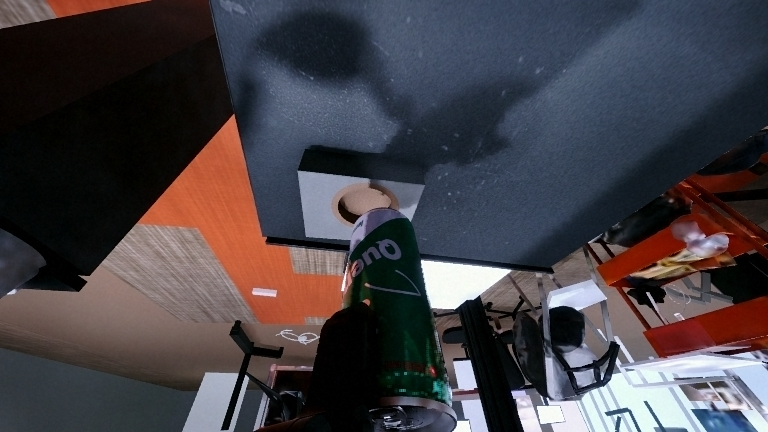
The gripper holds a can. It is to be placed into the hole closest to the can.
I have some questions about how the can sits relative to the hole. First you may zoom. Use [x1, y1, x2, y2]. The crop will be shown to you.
[260, 42, 650, 432]
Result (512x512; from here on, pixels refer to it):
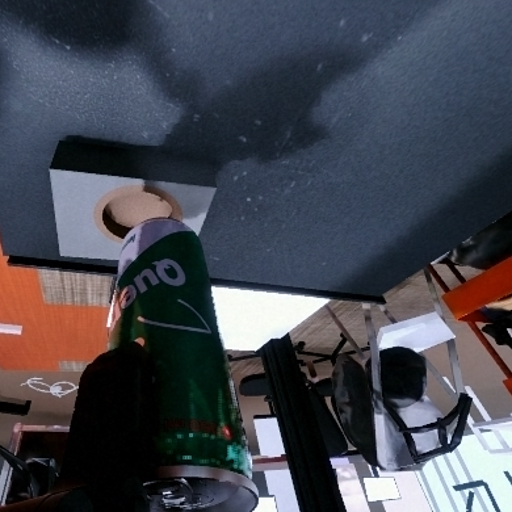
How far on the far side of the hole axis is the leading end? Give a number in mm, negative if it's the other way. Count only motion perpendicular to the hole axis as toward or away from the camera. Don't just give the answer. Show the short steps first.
Leading end at [161, 246], hole at [138, 218]
Gap along the axis ≈ 39.8 mm
Pushed straight in, it lands at [159, 204]
Its miss has a component of 14.1 px nearer to the camera
Scale that way ≈ 0.92 px/mm
Offset = 14.1 / 0.92 = 15.3 mm
Final answer: -15.3
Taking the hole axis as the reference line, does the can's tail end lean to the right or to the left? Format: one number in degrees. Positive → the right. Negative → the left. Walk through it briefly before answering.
Leading end at [161, 246]
50 mm back along its center line: [163, 303]
If it were straight, that would be at [164, 317]
The difference has a component of 0.9 px to the left
At about 1.85 px/mm, that's 0.9 / 1.85 = 0.5 mm
Its tail end leans asin(0.5 / 50) = 1° that way, so its leading end points to the right
Final answer: -1
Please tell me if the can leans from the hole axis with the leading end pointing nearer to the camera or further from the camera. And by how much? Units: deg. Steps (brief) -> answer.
If it were straight, the can would be seen about 51° from end-on
It's seen about 37° from end-on
Its tail end leans 51 - 37 = 14° nearer to the camera, so its leading end points further from the camera
Final answer: Further, 14°
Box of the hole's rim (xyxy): [102, 191, 174, 241]
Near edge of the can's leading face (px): [162, 215]
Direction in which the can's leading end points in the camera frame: [-0.03, -0.55, 0.83]
